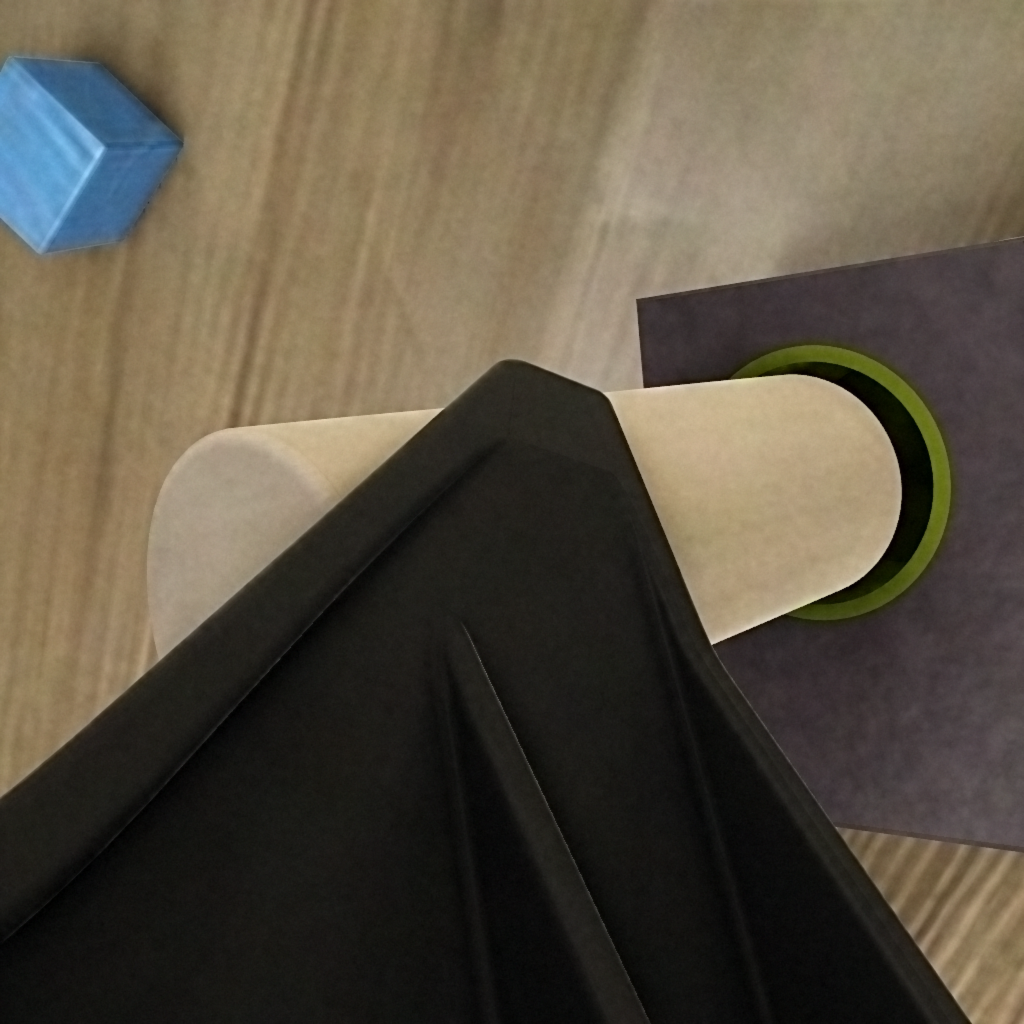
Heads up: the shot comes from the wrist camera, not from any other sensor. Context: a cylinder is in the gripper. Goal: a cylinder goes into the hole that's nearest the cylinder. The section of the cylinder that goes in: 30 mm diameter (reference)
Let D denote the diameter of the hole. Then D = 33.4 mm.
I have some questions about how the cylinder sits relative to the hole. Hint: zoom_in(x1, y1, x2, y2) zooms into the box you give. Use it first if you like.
zoom_in(574, 280, 1024, 730)
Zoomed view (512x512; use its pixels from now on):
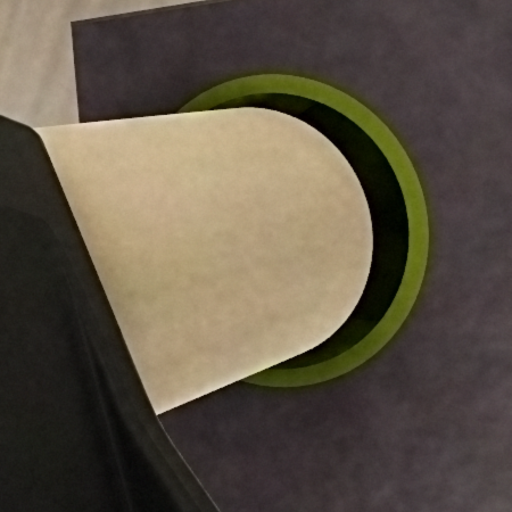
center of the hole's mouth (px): (268, 232)
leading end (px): (253, 234)
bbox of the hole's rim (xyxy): [144, 93, 408, 369]
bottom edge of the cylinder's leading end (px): (287, 356)
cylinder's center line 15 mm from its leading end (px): (188, 251)
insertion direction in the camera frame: [0.58, -0.12, 0.81]
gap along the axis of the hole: 4 mm
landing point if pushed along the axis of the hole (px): (266, 230)
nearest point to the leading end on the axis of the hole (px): (255, 235)
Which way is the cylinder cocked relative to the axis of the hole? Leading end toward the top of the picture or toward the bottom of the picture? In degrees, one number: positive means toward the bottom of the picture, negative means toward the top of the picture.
0
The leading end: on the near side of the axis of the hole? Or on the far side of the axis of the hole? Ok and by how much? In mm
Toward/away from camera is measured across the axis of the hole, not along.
0 mm
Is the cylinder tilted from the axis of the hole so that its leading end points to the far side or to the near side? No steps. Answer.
near side
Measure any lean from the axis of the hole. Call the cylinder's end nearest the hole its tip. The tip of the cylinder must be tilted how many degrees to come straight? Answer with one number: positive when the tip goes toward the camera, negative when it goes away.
-6°
